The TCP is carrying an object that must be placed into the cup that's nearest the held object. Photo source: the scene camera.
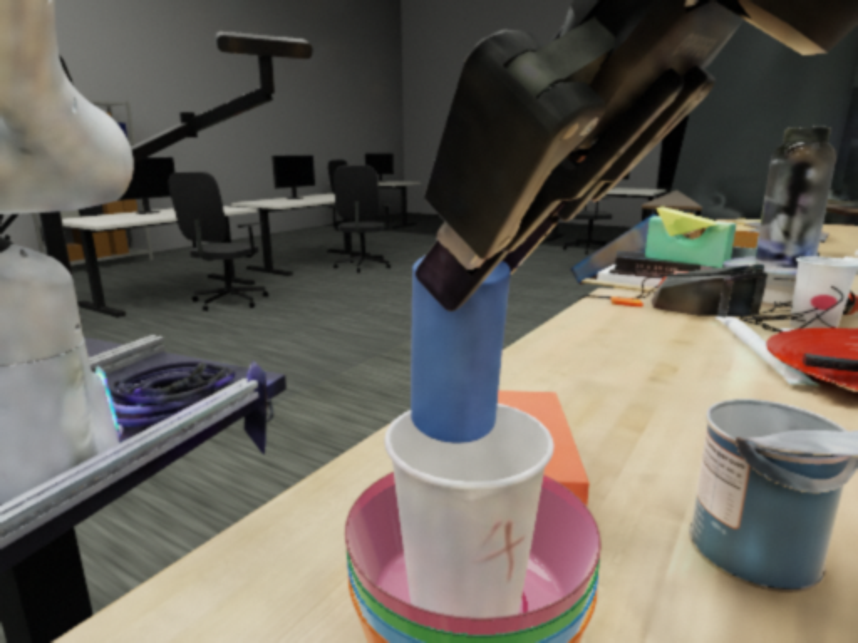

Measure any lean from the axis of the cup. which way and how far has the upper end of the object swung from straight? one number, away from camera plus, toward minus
-11°

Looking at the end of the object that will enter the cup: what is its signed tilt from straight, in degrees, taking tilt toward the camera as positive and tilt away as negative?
-11°

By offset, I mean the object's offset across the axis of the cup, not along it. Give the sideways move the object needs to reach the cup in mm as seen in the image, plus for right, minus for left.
+7.0 mm

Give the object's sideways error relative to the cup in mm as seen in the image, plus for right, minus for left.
-7.0 mm

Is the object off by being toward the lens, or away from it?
Away from the lens, 5.6 mm.

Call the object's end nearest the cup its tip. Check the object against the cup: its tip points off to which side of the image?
Left

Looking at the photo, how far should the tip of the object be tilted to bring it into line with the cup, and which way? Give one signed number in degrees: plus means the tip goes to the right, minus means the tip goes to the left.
3°

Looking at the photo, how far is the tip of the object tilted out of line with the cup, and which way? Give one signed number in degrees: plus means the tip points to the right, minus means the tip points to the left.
-3°
